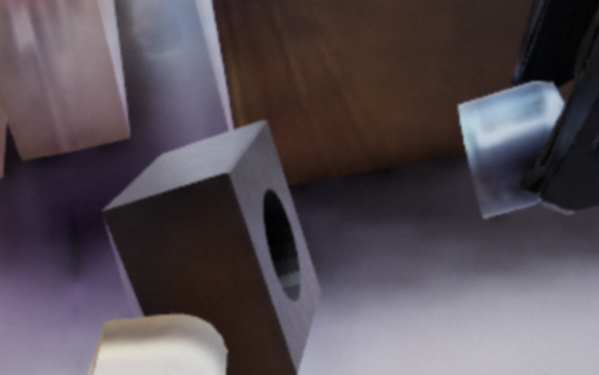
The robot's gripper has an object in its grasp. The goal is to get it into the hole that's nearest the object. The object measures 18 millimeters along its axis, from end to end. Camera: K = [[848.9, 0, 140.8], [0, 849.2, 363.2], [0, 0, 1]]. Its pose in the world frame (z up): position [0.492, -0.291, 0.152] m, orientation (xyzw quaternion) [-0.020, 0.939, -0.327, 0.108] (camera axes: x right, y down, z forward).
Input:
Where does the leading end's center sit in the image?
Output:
[470, 162]

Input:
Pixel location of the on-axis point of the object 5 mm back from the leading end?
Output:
[506, 151]

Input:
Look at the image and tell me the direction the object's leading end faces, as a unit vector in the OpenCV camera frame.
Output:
[-0.88, 0.20, 0.43]

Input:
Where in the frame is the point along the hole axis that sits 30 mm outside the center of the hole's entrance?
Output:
[474, 194]

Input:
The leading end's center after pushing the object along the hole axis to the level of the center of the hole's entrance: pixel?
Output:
[274, 217]

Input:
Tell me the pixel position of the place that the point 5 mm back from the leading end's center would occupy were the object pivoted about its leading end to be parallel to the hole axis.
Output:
[506, 152]

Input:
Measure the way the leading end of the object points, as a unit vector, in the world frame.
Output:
[0.96, -0.01, -0.29]

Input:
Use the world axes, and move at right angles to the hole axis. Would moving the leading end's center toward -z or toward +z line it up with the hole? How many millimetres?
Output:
3.8 mm -z

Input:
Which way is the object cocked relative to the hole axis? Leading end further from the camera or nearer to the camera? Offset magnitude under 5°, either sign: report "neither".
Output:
neither

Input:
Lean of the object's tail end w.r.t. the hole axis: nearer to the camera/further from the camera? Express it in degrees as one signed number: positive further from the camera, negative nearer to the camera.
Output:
-1

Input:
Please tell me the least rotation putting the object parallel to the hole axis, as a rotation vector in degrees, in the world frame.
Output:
[0, -1, 0]

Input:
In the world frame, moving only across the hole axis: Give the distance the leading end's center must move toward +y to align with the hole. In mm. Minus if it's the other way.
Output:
2.6

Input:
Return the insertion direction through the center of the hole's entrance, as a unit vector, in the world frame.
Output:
[0.96, 0.00, -0.27]

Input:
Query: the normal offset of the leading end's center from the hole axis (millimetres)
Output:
4.7
